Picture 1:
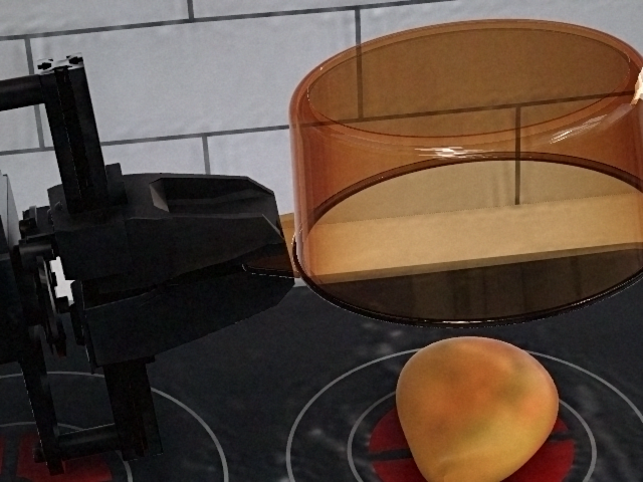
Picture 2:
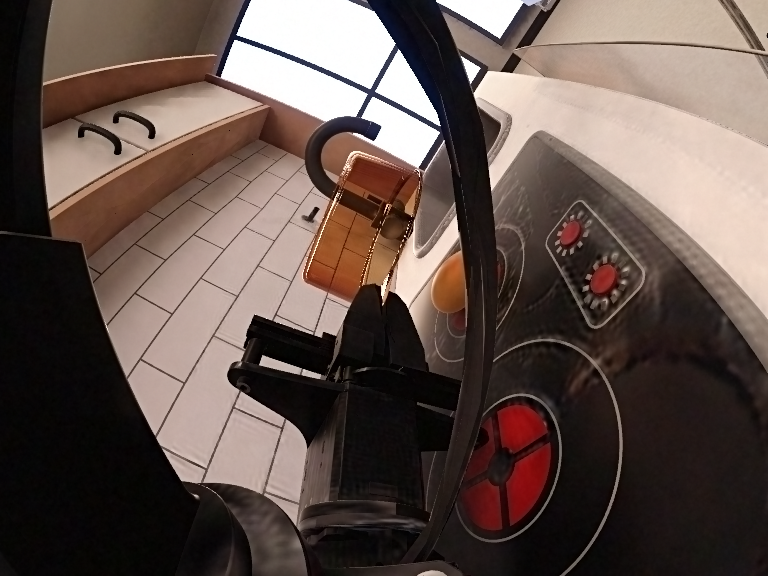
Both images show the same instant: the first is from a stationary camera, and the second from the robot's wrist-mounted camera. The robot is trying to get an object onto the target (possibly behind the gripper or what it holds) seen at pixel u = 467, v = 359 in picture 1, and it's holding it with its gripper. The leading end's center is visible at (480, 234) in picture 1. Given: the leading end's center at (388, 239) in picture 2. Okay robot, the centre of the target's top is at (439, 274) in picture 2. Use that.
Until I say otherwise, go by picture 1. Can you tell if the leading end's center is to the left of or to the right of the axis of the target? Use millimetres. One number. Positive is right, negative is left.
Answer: +3.2

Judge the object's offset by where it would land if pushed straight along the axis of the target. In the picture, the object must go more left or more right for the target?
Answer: More left

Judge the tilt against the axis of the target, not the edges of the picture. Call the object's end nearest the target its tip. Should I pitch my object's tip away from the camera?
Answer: Yes.

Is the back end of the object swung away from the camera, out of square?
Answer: Yes

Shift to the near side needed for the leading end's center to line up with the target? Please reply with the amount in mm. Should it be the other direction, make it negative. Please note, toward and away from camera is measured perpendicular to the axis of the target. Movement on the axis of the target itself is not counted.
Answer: -3.4

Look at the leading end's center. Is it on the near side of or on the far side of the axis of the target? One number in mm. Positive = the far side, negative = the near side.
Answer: -3.4

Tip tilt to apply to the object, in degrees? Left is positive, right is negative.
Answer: +4°

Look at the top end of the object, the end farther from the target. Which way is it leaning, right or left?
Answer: Left
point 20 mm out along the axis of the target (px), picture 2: (410, 259)
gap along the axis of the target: 36.1 mm
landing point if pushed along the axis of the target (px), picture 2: (442, 267)
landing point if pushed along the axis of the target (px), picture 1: (480, 367)
